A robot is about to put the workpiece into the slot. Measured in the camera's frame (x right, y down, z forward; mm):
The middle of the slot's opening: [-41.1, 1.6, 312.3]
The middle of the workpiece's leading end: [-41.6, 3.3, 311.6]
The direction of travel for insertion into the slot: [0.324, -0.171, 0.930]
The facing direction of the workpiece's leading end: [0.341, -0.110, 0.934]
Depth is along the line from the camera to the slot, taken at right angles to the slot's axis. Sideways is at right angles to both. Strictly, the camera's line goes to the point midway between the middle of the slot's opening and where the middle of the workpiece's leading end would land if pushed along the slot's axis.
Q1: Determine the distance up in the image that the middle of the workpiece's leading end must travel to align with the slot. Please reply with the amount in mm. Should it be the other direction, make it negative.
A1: 1
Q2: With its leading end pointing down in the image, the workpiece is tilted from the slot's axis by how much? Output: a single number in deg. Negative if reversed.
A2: 4
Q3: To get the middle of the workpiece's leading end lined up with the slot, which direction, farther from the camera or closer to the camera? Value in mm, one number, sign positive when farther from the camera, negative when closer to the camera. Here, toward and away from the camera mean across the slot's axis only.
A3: -1
